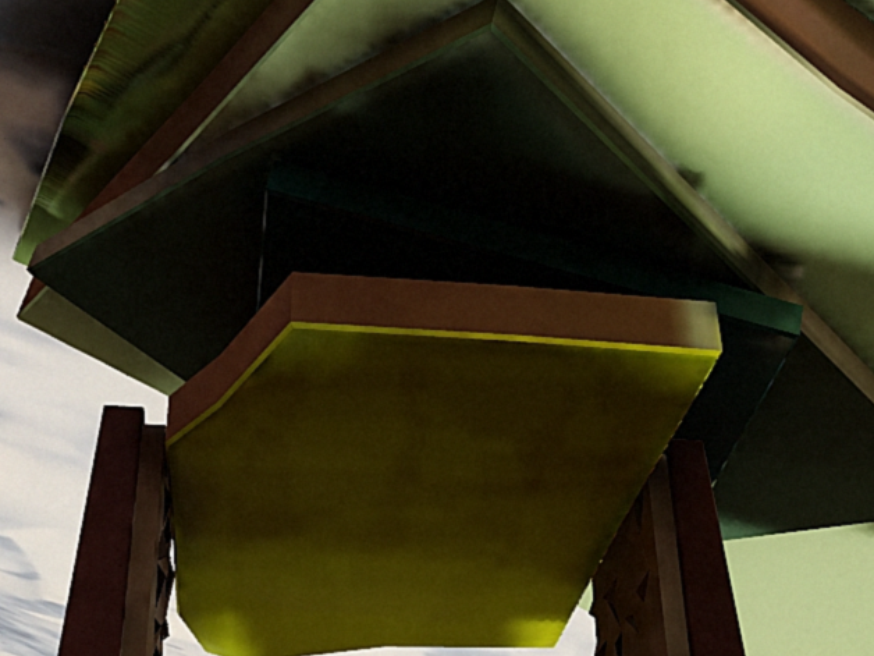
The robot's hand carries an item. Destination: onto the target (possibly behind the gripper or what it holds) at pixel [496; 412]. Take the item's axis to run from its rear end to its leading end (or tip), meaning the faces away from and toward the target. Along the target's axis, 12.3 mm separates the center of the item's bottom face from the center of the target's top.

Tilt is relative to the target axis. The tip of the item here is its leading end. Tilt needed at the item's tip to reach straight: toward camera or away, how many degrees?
Toward, 3.5°
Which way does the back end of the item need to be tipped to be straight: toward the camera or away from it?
The back end needs to be tipped away from the camera.
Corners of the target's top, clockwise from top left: [258, 189], [838, 338], [664, 572], [246, 465]
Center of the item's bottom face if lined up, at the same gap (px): [472, 519]
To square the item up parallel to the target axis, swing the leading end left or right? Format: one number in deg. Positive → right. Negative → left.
+13.2
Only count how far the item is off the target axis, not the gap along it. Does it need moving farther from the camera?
Yes.
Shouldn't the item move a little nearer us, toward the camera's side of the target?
No
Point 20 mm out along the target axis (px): [456, 590]
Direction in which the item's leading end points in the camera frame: [-0.02, -0.87, 0.50]
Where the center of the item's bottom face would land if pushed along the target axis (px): [421, 385]
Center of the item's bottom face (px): [393, 492]
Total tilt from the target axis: 13.6°
